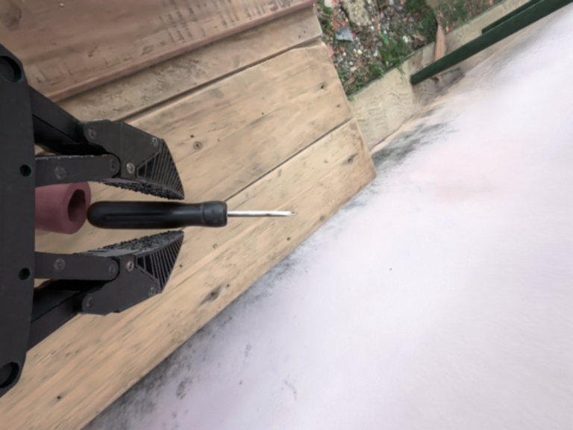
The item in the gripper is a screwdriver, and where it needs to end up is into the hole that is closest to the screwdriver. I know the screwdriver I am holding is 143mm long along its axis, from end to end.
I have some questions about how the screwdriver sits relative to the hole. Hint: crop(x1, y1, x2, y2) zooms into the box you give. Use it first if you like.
crop(0, 120, 190, 310)
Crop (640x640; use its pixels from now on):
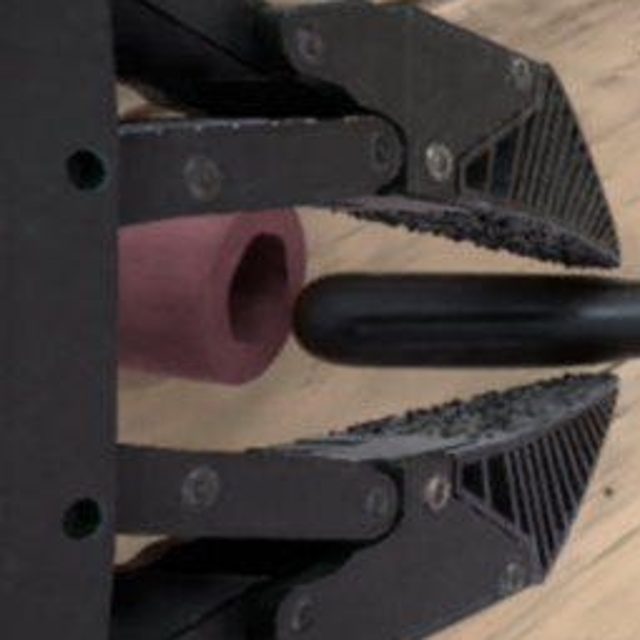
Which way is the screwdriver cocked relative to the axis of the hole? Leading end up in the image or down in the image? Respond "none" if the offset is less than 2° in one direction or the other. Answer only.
down
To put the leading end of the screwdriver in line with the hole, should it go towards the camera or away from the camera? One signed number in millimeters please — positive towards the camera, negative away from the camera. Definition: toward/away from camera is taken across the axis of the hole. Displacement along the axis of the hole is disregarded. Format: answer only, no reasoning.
10
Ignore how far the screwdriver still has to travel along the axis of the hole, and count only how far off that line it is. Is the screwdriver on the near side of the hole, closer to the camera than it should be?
No
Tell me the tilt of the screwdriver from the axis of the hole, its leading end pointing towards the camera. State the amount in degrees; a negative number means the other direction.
-3
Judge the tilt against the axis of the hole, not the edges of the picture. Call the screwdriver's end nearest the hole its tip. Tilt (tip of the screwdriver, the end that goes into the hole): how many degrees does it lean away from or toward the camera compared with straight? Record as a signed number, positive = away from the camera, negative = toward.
3°
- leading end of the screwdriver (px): (295, 318)
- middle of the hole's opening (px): (259, 289)
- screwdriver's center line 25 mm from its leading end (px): (434, 318)
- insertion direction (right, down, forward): [-0.96, -0.17, -0.21]
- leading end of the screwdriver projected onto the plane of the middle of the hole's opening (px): (279, 315)
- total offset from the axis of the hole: 11 mm
